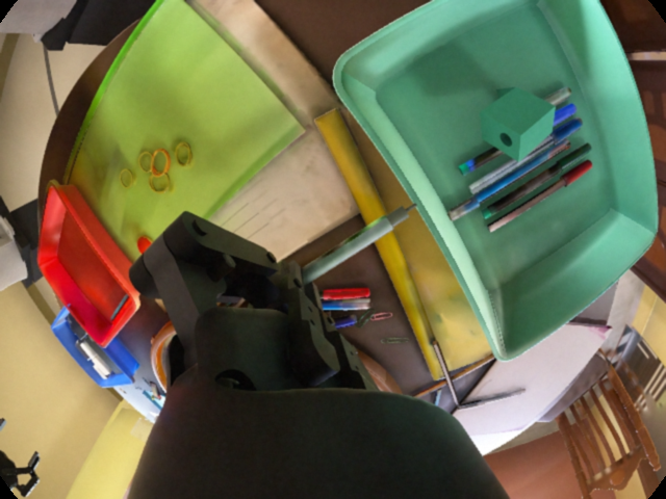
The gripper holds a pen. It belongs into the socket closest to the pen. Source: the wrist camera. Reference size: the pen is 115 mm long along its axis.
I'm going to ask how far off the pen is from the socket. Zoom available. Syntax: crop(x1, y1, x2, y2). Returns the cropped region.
crop(340, 90, 560, 310)
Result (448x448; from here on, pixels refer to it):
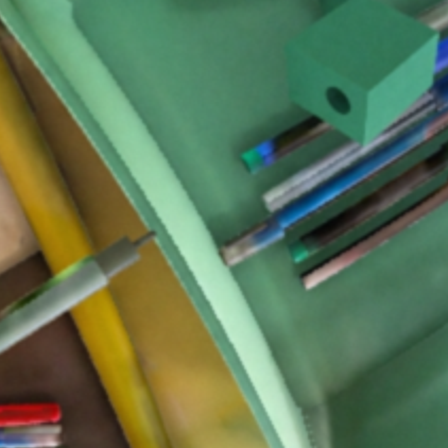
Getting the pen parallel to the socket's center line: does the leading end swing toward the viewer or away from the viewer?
away
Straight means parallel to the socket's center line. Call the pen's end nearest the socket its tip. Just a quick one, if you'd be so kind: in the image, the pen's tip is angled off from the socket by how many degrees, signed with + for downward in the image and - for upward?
+5°
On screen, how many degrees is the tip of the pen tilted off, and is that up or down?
5°, down
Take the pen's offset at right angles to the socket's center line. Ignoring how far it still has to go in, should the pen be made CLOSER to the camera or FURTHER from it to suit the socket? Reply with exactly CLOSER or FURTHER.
FURTHER
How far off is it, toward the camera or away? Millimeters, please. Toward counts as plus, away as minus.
+4 mm
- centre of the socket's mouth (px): (338, 100)
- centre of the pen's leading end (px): (156, 231)
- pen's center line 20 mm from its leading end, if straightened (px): (99, 275)
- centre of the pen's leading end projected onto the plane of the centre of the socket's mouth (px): (337, 89)
